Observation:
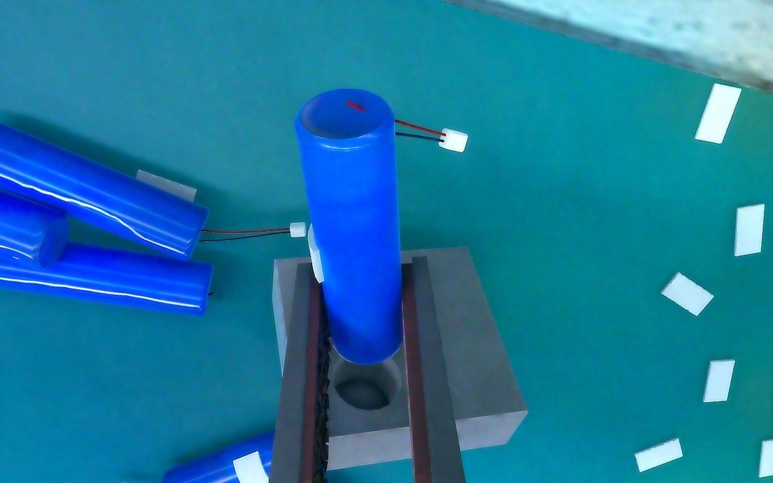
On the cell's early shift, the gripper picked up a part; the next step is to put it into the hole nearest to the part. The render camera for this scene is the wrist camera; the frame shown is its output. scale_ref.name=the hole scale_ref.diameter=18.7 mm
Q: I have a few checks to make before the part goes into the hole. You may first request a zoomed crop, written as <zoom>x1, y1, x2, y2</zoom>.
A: <zoom>240, 120, 570, 450</zoom>
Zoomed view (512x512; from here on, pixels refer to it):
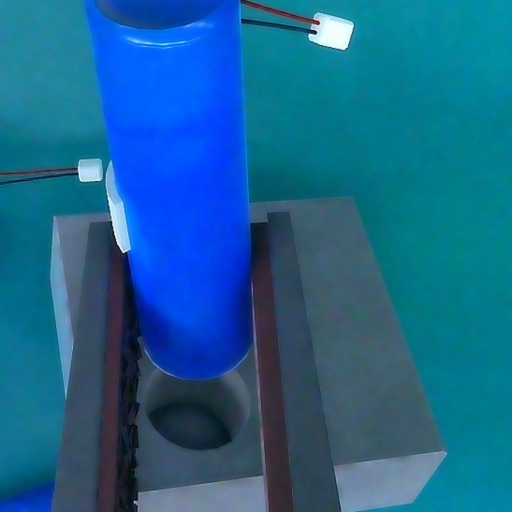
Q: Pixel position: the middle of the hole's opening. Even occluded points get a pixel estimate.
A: (197, 400)
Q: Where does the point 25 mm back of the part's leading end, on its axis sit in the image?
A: (188, 232)
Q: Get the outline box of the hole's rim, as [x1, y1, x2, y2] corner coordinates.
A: [143, 353, 250, 450]
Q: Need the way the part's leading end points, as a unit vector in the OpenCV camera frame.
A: [0.04, 0.70, 0.71]
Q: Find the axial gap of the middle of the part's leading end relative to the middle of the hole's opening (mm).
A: 17.7 mm
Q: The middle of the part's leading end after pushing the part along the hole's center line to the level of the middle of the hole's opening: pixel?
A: (184, 391)
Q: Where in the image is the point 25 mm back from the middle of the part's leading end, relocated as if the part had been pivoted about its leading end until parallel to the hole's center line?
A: (223, 243)
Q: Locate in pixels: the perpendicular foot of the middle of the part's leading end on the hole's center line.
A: (212, 346)
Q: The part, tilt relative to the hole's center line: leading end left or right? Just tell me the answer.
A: Right
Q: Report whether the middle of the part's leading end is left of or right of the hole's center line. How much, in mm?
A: Left, 2.6 mm
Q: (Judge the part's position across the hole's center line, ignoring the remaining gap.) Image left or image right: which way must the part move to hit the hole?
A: Image right
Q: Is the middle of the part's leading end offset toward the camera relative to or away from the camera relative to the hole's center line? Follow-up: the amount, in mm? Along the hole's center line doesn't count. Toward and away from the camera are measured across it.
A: Away, 1.0 mm
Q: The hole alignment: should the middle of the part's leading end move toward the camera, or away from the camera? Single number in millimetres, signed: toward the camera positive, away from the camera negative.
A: 1.0
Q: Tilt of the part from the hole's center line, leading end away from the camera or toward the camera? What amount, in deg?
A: Toward, 1.7°
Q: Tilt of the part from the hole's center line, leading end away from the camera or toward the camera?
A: Toward
